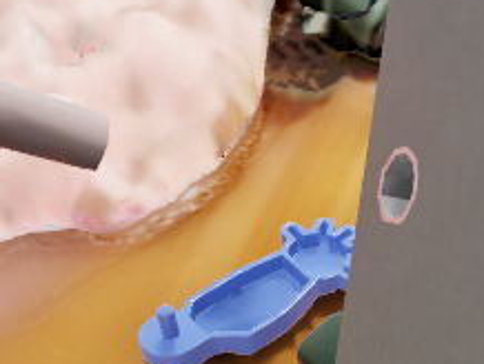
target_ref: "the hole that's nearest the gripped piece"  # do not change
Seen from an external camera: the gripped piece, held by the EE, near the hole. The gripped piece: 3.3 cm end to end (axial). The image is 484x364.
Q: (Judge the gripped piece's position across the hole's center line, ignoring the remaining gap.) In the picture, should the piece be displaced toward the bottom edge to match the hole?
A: No
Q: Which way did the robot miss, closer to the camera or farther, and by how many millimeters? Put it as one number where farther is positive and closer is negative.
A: +1.7 mm
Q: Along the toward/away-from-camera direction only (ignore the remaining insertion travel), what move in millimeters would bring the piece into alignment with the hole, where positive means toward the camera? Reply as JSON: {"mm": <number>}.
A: {"mm": 1.7}
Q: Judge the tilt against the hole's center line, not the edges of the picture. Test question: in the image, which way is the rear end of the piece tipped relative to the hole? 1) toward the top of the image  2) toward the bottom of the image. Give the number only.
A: 1
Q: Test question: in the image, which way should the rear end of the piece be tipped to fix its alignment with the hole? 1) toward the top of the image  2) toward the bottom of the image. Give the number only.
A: 2
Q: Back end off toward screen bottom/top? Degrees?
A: Toward screen top, 5°
